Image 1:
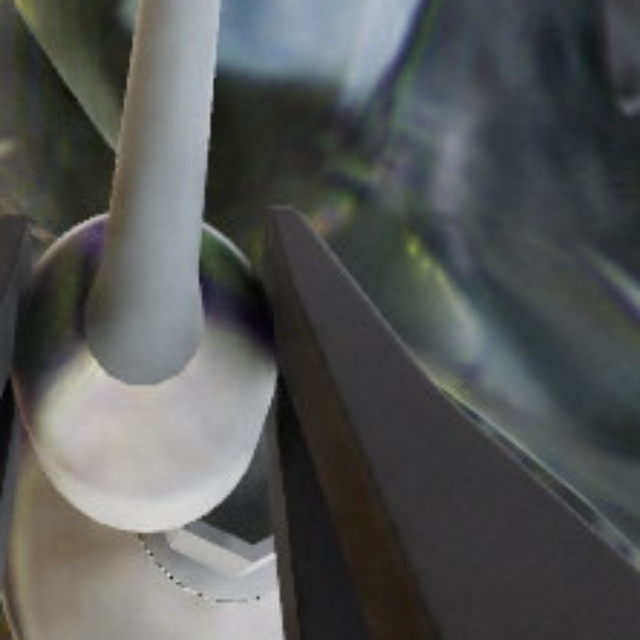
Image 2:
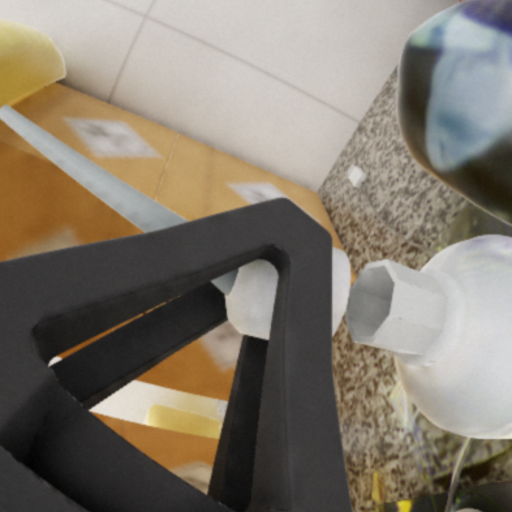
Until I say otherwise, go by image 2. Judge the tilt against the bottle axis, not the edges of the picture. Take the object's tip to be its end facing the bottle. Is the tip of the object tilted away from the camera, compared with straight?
No

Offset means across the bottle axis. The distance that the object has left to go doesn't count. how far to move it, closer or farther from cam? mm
closer, 12 mm

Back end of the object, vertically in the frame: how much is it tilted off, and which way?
1.6°, down

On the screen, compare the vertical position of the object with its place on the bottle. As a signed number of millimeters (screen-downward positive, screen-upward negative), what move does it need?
-3 mm
